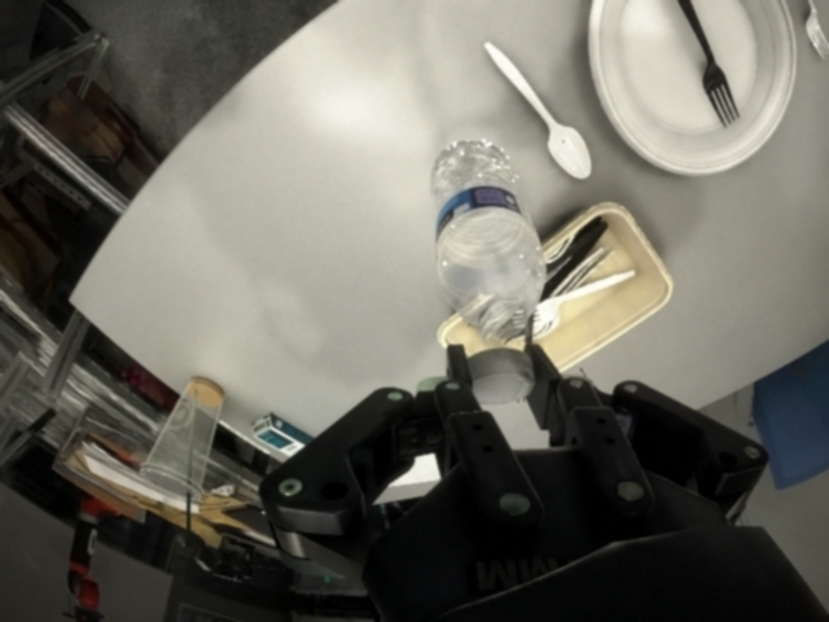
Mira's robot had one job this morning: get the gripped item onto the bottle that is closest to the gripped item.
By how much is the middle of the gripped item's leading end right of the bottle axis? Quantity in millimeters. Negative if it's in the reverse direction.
-6
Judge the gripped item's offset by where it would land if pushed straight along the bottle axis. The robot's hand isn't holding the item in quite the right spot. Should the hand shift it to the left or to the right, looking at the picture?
It should shift it to the right.
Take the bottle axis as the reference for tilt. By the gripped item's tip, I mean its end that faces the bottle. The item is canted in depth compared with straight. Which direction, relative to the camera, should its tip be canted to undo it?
Away from the camera
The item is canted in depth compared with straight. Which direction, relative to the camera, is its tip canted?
Toward the camera
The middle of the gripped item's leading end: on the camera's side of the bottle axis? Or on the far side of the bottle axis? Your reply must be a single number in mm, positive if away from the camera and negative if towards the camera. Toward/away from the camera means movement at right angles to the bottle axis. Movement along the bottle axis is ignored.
-6
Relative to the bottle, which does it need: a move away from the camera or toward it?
away
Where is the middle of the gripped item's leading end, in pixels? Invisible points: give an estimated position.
(496, 365)
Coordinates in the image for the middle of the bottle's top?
(505, 334)
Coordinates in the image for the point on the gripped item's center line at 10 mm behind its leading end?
(498, 386)
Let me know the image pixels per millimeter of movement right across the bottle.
2.1
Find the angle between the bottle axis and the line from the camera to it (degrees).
46.4
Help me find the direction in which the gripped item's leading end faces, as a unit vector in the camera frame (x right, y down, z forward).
[0.01, -0.80, 0.60]
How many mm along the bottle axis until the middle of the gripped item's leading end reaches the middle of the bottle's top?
23 mm
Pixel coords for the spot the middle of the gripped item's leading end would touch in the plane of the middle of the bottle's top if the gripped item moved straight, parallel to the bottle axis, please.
(490, 327)
